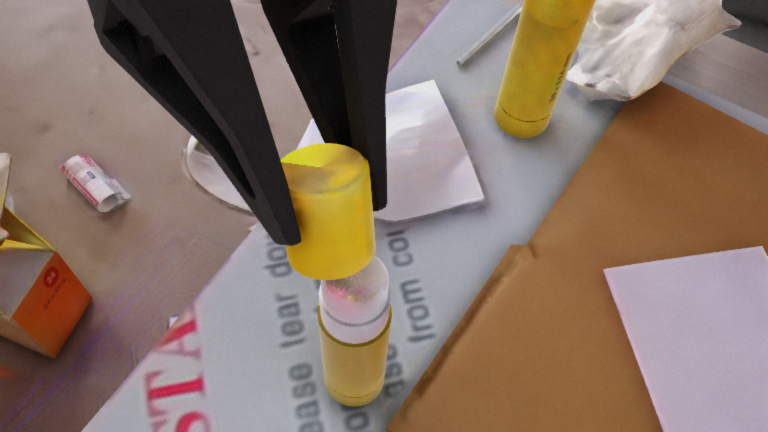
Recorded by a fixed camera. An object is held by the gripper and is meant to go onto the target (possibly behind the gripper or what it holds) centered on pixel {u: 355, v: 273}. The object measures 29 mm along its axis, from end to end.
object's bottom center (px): (331, 249)
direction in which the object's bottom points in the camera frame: [0.05, 0.78, 0.62]
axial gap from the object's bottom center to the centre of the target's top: 7 mm
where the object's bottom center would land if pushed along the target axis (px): (332, 261)
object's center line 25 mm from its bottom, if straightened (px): (329, 203)

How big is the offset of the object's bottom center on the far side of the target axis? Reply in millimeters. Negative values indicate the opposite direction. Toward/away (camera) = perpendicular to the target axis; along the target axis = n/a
4

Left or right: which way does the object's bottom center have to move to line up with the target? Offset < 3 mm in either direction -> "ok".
right

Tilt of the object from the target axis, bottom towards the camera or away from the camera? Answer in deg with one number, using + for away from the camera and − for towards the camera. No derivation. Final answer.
-21

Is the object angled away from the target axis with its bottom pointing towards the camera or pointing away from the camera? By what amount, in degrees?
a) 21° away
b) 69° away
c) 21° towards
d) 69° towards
c

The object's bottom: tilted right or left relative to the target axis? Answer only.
right

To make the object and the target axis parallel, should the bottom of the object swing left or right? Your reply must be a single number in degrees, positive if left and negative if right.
4
